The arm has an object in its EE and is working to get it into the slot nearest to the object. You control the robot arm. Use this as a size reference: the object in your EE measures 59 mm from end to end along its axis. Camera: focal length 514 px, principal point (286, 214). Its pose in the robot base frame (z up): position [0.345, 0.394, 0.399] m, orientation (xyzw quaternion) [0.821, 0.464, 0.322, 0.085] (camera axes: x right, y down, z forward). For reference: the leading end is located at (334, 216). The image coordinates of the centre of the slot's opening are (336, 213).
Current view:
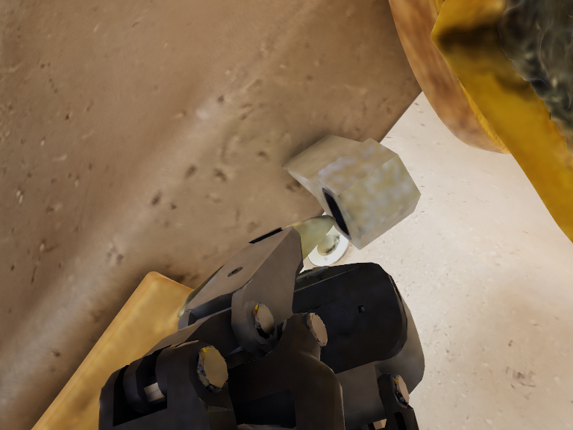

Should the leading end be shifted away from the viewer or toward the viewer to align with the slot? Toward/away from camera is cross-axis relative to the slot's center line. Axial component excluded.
Toward
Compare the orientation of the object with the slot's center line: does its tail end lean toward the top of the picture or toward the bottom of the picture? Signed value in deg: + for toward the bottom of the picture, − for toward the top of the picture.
-1
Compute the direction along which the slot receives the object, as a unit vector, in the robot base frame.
[0.00, 1.00, 0.00]
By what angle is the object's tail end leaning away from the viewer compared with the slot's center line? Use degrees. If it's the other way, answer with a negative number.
+1
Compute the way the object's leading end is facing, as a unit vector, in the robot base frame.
[0.00, 1.00, 0.02]
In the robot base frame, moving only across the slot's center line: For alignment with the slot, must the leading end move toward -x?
Yes
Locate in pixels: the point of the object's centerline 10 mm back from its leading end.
(309, 233)
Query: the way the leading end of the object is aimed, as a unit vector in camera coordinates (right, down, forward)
[0.82, -0.55, 0.15]
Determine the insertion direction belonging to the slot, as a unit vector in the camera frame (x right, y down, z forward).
[0.82, -0.55, 0.16]
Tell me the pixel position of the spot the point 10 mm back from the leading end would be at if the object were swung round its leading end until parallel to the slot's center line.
(309, 233)
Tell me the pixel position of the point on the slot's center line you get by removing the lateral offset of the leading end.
(335, 214)
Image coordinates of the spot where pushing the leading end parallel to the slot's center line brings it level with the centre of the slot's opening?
(335, 215)
